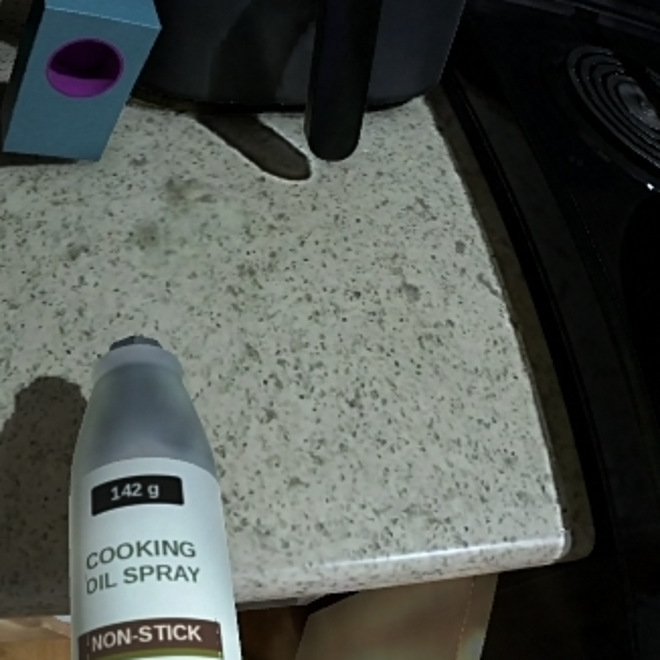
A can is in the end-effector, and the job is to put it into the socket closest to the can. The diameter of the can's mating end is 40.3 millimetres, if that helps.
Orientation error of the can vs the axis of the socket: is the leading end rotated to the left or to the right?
right

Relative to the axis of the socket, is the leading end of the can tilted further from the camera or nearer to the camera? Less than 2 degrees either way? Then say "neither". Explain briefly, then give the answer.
If it were straight, the can would be seen about 62° from end-on
It's seen about 48° from end-on
Its tail end leans 62 - 48 = 14° nearer to the camera, so its leading end points further from the camera
Answer: further

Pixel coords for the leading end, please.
[136, 356]

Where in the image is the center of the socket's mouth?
[84, 69]

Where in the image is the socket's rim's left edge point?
[49, 75]

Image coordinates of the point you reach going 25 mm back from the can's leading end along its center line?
[139, 404]

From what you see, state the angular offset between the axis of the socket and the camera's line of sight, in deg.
37

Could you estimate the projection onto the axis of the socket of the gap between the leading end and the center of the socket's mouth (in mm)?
195.1

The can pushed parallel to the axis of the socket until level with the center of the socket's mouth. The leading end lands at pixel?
[88, 65]
